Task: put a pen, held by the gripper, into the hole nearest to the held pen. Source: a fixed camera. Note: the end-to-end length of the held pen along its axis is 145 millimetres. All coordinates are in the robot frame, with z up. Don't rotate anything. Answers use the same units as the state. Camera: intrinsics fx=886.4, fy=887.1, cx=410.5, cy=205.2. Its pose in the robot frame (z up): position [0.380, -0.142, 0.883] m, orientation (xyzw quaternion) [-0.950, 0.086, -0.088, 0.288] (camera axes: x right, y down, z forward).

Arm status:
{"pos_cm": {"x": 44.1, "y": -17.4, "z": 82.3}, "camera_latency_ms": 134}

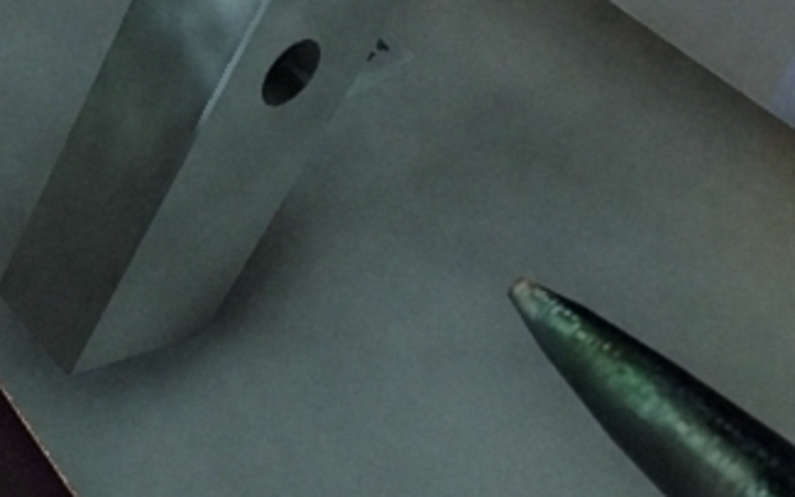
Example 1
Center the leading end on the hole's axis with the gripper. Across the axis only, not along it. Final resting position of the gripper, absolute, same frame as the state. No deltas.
{"x": 44.1, "y": -17.4, "z": 82.5}
